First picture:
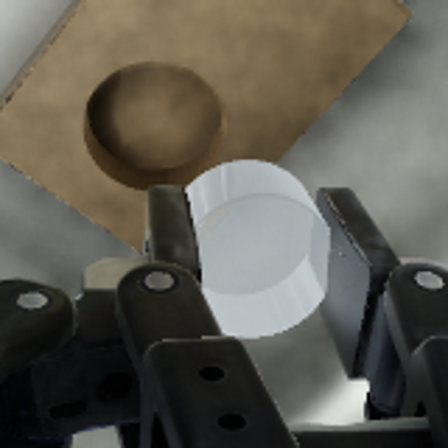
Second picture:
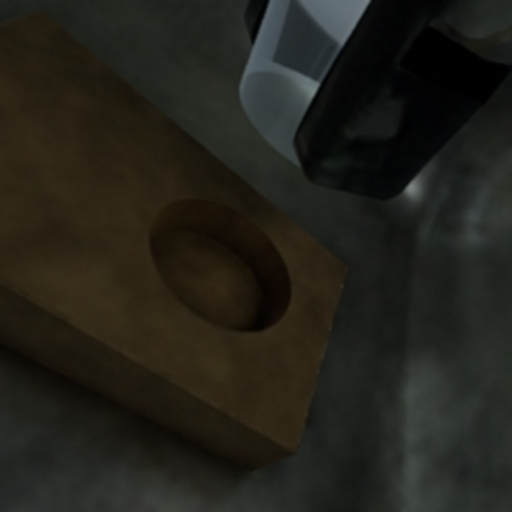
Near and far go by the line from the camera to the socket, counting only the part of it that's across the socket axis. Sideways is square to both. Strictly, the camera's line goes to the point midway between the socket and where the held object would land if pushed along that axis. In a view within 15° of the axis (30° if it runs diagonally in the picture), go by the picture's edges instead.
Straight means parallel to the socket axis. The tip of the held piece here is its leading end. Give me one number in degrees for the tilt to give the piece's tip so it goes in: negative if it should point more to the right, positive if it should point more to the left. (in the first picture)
-5°

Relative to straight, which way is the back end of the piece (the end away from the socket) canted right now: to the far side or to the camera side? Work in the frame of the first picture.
Camera side

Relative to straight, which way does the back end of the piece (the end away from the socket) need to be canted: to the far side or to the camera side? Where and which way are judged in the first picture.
Far side

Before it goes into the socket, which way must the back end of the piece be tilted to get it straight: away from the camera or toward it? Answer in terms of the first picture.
The back end must be tilted 7° away from the camera.

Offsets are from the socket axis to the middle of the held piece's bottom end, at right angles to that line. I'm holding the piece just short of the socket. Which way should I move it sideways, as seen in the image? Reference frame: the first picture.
Left.

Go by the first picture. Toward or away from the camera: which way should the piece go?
Toward the camera

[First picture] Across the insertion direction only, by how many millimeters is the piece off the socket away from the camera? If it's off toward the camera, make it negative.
+14 mm

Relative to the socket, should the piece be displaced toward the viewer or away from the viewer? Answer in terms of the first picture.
Toward the viewer
